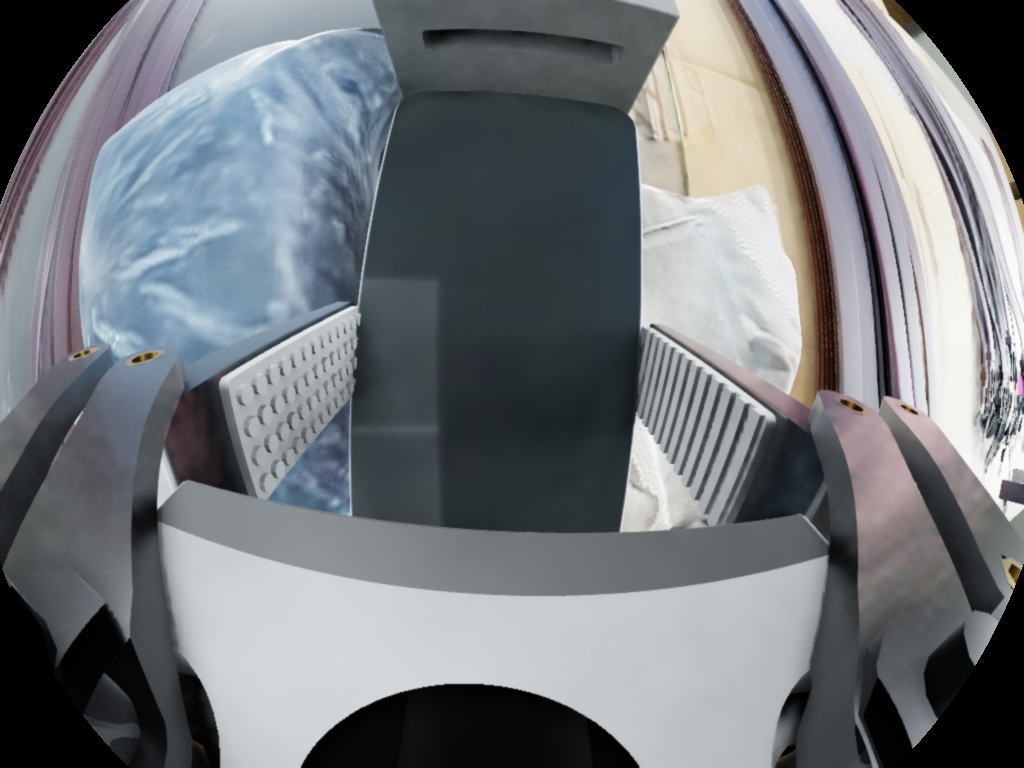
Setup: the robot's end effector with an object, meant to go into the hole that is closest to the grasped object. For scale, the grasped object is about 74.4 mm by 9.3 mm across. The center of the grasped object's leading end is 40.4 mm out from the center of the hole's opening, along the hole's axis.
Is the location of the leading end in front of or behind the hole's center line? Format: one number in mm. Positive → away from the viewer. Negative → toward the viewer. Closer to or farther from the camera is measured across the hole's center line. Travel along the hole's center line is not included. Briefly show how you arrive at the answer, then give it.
Leading end at (517, 99), hole at (523, 42)
Gap along the axis ≈ 40.4 mm
Pushed straight in, it lands at (524, 29)
Its miss has a component of 13.0 px toward the viewer
Scale that way ≈ 1.83 px/mm
Offset = 13.0 / 1.83 = 7.1 mm
Answer: -7.1
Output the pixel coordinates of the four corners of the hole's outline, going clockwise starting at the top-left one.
(421, 30), (625, 47), (617, 66), (425, 51)
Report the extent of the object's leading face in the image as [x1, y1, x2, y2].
[411, 89, 624, 121]
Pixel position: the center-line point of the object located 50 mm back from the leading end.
(505, 236)
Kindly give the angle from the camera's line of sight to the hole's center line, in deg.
39 deg
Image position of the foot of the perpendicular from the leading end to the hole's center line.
(516, 112)
